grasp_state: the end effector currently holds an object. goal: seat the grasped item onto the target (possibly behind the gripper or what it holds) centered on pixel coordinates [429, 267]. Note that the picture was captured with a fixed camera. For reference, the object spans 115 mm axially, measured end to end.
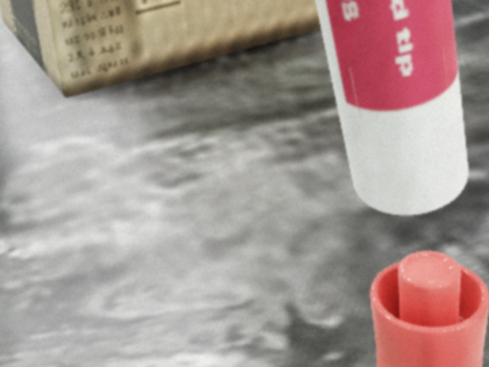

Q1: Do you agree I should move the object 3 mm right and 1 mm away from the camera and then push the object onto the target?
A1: No. Tilt the object's upper end 6.1° right and 10.4° away from the camera, pivoting on its leading end. Then make that move, and push it straight on.
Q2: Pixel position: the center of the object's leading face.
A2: x=410, y=178
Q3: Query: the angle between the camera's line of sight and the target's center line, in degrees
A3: 53.4°
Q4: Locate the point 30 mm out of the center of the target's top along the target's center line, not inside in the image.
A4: x=429, y=95
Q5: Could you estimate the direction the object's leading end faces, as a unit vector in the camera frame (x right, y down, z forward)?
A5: [0.22, 0.81, 0.54]
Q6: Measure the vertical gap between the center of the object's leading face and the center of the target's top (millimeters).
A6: 17 mm
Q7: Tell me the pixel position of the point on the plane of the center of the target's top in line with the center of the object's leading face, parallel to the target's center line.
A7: x=411, y=271
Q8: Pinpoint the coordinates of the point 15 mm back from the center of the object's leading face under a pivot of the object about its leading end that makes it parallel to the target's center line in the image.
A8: x=409, y=86
